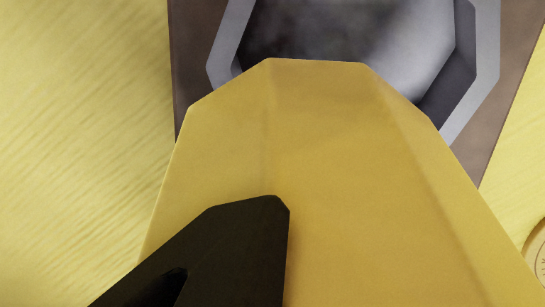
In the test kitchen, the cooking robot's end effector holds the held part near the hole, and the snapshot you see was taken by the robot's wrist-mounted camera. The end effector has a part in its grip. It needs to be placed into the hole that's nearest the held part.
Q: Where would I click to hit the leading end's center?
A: (302, 182)

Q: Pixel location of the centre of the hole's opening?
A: (355, 73)

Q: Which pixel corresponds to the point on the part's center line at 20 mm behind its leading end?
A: (307, 222)

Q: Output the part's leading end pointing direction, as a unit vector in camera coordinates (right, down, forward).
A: [-0.02, -0.49, 0.87]

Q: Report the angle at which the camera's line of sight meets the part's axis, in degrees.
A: 32°

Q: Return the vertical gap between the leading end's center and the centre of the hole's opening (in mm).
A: 34.6 mm

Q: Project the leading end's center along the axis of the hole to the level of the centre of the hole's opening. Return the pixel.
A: (293, 117)

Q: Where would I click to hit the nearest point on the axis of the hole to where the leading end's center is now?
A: (375, 133)

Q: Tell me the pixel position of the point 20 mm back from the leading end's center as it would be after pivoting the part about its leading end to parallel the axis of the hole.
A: (308, 231)

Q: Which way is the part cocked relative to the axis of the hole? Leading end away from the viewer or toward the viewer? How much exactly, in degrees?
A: Away, 9°

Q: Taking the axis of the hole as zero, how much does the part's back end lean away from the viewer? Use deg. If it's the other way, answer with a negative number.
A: -9

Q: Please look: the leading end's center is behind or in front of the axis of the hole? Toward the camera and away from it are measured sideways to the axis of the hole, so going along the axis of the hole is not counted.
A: Behind
